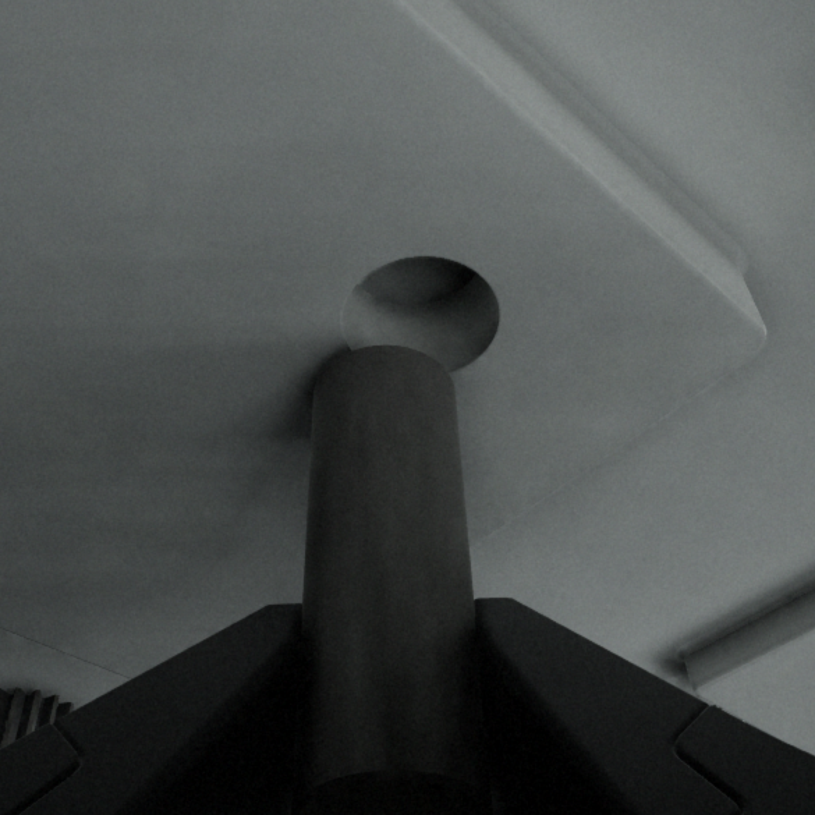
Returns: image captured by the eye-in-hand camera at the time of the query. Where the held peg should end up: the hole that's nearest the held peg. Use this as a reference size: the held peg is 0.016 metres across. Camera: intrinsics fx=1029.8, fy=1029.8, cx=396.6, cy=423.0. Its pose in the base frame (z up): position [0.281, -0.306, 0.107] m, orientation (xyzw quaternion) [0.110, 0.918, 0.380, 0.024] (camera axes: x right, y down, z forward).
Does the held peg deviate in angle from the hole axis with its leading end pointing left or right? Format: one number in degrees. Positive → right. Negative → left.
+1.0
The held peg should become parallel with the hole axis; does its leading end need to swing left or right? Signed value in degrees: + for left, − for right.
+1.0
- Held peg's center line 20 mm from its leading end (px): (387, 534)
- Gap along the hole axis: 0.16 cm
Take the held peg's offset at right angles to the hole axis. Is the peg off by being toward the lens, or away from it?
Away from the lens, 9.1 mm.
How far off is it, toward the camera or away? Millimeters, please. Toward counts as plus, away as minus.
-9.1 mm
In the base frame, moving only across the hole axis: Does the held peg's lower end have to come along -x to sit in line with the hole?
Yes
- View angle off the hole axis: 39.2 deg
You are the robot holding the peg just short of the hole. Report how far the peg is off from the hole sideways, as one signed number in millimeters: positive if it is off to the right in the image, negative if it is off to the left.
-4.5 mm
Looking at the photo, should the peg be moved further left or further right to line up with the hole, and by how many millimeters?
Further right, 4.5 mm
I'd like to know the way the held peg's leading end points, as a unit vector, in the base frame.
[-0.02, 0.00, -1.00]
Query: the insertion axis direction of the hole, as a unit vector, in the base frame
[0.00, 0.00, -1.00]
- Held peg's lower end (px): (384, 395)
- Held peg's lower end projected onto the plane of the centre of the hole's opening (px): (384, 386)
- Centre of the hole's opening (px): (420, 322)
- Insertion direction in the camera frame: [-0.04, -0.70, 0.71]
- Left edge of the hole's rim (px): (342, 327)
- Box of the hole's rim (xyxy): [343, 257, 497, 379]
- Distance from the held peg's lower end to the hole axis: 1.01 cm
